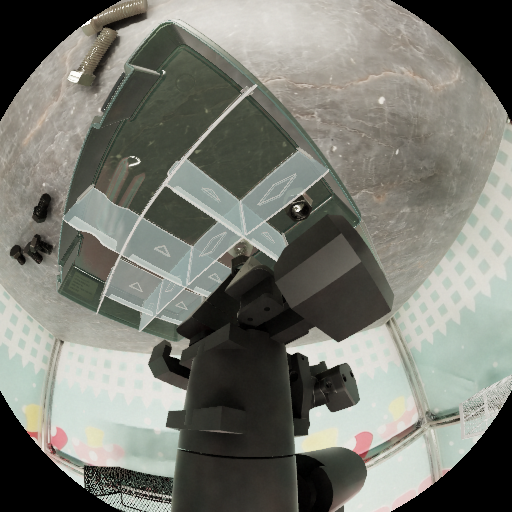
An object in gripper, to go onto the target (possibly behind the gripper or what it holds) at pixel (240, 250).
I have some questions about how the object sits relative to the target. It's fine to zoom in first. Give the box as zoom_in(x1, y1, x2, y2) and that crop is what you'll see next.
zoom_in(190, 200, 290, 300)
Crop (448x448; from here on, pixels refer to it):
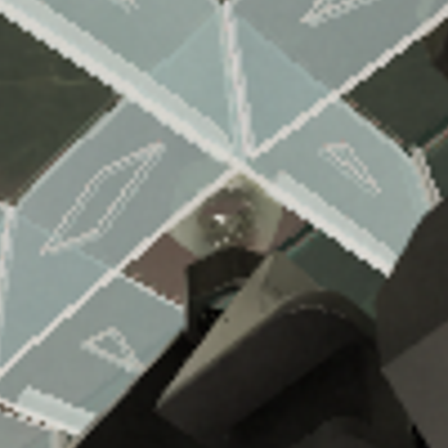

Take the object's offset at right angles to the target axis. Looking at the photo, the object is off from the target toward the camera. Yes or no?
No
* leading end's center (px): x=231, y=283
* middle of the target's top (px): x=227, y=226
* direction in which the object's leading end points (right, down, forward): [-0.14, -0.66, 0.74]
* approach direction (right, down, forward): [-0.13, -0.70, 0.70]
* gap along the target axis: 15.7 mm
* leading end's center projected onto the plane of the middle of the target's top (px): x=226, y=233
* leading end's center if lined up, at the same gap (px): x=232, y=276
